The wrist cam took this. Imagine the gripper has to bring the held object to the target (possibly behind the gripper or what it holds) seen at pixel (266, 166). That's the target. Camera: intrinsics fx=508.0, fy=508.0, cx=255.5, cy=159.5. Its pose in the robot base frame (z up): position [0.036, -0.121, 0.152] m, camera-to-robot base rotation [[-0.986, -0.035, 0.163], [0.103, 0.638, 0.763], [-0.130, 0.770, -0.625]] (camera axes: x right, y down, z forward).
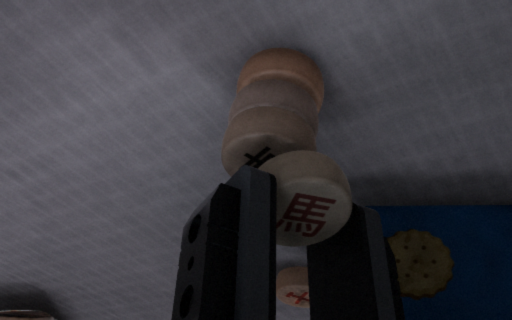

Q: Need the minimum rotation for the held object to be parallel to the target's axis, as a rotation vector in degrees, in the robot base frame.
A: [-7, 14, 0]

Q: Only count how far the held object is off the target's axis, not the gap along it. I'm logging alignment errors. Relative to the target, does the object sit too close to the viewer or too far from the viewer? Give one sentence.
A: It sits too close to the viewer.

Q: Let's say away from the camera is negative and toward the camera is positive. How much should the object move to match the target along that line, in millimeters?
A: -1 mm

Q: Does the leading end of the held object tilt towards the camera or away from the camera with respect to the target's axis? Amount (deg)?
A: 10° away

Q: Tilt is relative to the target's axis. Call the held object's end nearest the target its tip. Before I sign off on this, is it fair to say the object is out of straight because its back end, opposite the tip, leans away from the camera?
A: No

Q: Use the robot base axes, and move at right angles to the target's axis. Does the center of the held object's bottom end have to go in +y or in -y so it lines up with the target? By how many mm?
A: 0 mm

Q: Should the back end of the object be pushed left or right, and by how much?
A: Left, 13°

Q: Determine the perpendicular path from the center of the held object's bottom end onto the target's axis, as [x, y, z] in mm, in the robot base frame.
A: [8.0, -0.5, 0.0]
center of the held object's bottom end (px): (295, 185)
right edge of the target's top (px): (313, 172)
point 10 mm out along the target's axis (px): (261, 197)
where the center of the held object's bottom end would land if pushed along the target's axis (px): (297, 168)
